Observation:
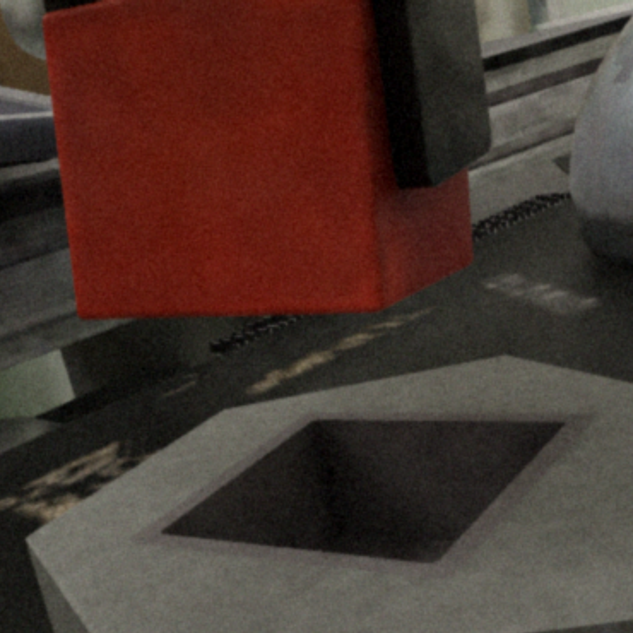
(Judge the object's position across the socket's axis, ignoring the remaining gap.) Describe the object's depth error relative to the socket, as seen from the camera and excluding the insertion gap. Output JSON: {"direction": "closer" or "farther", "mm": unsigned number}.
{"direction": "closer", "mm": 1}
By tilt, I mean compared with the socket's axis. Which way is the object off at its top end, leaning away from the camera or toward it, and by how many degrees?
Away from the camera, 4.5°
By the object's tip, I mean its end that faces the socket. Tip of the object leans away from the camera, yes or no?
No
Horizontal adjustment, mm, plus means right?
5 mm
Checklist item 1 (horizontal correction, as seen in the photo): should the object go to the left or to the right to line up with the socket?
Right
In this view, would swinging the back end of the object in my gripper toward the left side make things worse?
No
